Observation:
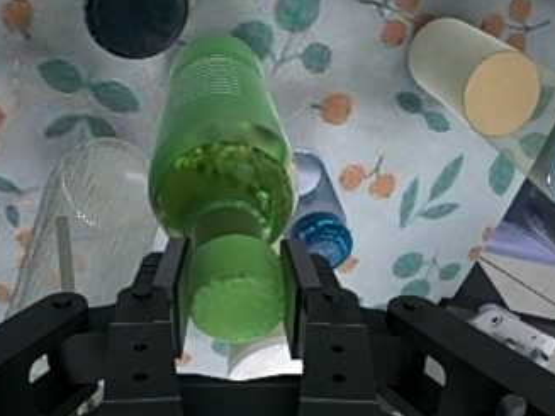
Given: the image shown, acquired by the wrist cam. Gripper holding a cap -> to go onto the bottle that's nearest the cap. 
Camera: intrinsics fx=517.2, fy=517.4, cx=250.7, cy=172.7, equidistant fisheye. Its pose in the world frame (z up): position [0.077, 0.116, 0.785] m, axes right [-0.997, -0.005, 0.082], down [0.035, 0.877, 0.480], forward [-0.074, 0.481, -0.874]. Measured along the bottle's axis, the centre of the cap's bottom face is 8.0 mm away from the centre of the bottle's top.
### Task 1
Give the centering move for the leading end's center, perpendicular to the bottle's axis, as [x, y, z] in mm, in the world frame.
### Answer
[1.4, 4.8, 0.0]
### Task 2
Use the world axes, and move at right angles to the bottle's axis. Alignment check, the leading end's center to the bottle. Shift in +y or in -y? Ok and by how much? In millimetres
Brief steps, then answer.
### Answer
Move right ≈ -1.7 mm, along [-1.00, -0.05, 0.00]
Move away from the camera ≈ 4.7 mm, along [-0.05, 1.00, 0.00]
y: -1.7 × -0.05 + 4.7 × 1.0 = 4.8 mm
Answer: +y, 4.8 mm
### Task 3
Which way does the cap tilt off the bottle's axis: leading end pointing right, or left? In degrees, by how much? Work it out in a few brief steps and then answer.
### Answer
Leading end at [235, 271]
10 mm back along its center line: [236, 293]
If it were straight, that would be at [237, 292]
The difference has a component of 0.6 px left
At about 3.34 px/mm, that's 0.6 / 3.34 = 0.2 mm
Its rear end leans asin(0.2 / 10) = 1° that way, so its leading end points right
Answer: right, 1°
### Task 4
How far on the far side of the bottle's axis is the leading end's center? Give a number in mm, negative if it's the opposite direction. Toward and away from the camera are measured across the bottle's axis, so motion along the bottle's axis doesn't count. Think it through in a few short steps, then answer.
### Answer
Leading end at [235, 271], bottle at [229, 267]
Gap along the axis ≈ 8.0 mm
Pushed straight on, it lands at [233, 255]
Its miss has a component of 11.1 px towards the camera
Scale that way ≈ 2.36 px/mm
Offset = 11.1 / 2.36 = 4.7 mm
Answer: -4.7
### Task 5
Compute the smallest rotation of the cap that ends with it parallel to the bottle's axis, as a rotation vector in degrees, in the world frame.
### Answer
[1, -1, 0]
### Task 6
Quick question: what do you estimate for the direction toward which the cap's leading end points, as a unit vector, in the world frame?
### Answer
[-0.02, -0.02, -1.00]
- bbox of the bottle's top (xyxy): [190, 235, 268, 296]
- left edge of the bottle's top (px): [190, 270]
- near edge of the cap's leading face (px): [232, 234]
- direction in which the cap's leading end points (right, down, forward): [-0.06, -0.50, 0.87]
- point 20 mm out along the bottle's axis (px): [232, 308]
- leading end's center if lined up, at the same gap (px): [230, 283]
